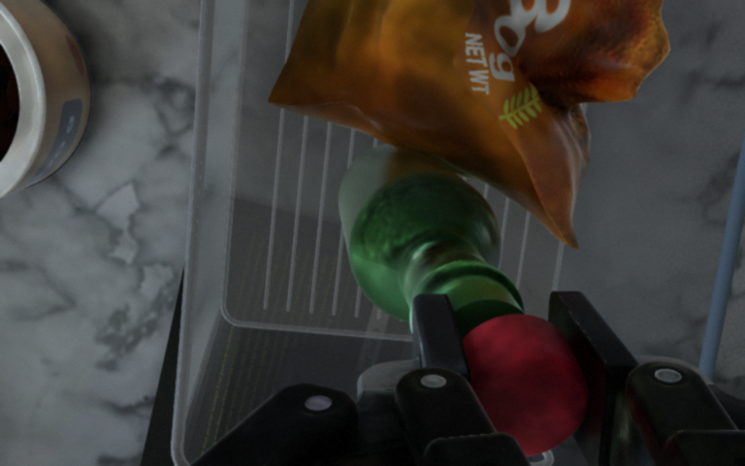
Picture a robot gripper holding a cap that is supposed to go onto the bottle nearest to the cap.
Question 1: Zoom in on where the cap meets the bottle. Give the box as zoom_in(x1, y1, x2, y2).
zoom_in(380, 196, 650, 466)
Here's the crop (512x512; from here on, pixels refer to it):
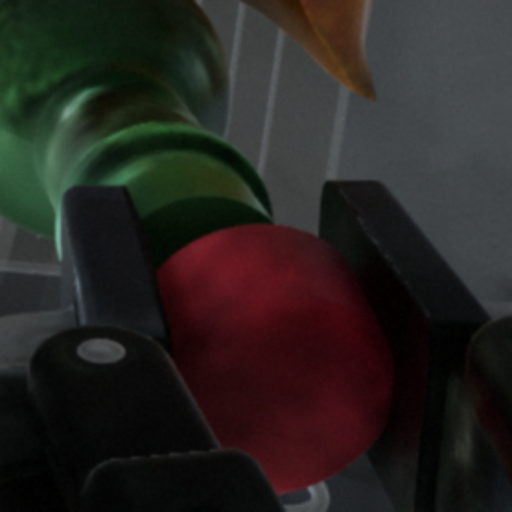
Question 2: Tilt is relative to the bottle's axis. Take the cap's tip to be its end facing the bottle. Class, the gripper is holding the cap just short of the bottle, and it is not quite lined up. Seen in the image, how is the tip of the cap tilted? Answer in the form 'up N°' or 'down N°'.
up 14°
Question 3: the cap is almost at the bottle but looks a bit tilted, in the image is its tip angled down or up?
its tip is angled up.
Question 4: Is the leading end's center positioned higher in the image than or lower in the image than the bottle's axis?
Lower
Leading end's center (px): (246, 320)
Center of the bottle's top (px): (201, 291)
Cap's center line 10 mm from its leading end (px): (268, 381)
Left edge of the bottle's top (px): (102, 294)
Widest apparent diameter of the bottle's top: 200 px
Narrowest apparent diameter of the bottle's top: 184 px
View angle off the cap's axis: 38°
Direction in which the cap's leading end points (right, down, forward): [-0.06, -0.44, 0.89]
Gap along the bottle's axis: 4.7 mm
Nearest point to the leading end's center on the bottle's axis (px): (211, 307)
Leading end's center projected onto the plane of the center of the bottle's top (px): (235, 304)
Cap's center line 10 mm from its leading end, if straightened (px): (272, 359)
